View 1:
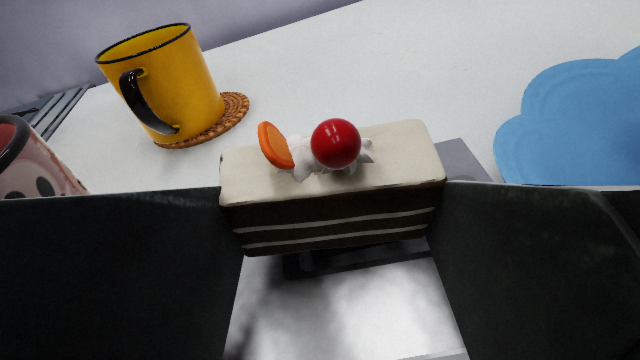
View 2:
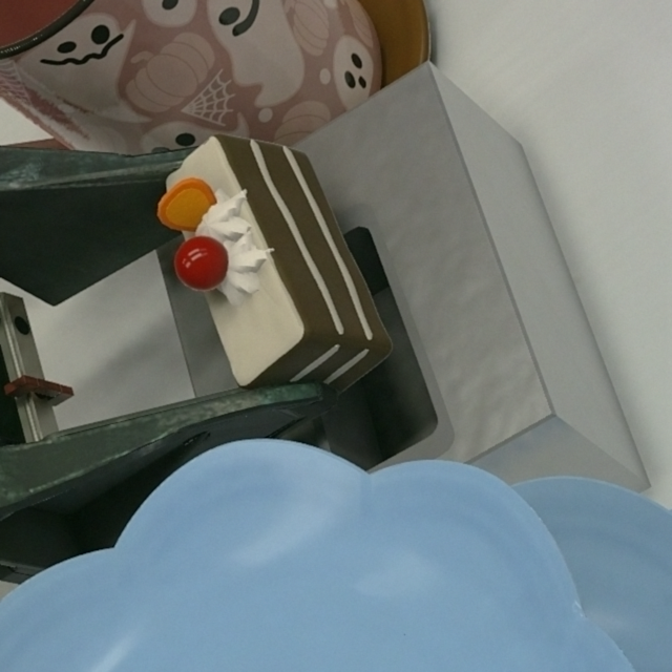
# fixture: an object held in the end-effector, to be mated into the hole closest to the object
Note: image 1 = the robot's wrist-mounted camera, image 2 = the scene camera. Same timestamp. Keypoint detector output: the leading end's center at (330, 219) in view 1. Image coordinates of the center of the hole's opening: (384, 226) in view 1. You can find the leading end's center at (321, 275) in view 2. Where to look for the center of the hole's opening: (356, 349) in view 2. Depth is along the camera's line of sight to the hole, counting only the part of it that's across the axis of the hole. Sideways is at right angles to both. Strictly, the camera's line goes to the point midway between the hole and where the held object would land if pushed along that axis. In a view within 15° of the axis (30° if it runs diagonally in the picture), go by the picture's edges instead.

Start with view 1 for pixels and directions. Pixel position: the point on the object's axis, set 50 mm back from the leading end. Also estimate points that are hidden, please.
(325, 123)

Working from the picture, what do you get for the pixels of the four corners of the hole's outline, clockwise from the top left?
(298, 216), (458, 181), (493, 238), (299, 277)

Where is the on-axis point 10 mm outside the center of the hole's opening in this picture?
(381, 208)

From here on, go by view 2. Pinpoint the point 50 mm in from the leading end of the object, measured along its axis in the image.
(185, 247)

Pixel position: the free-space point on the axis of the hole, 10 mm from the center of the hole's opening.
(335, 335)

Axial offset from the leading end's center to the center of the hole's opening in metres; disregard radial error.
0.009 m

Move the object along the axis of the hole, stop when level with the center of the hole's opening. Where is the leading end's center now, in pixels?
(339, 289)

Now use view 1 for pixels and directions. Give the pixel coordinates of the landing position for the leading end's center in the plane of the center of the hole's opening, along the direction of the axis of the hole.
(335, 234)

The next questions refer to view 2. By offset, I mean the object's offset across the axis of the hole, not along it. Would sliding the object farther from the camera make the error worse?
Yes

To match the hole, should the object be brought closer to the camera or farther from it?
Closer

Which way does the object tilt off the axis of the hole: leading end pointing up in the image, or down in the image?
Up

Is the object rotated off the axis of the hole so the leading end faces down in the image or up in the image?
Up

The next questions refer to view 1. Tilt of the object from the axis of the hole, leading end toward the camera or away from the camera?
Away

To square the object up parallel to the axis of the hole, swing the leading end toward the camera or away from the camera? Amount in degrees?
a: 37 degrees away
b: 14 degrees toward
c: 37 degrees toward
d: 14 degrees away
b
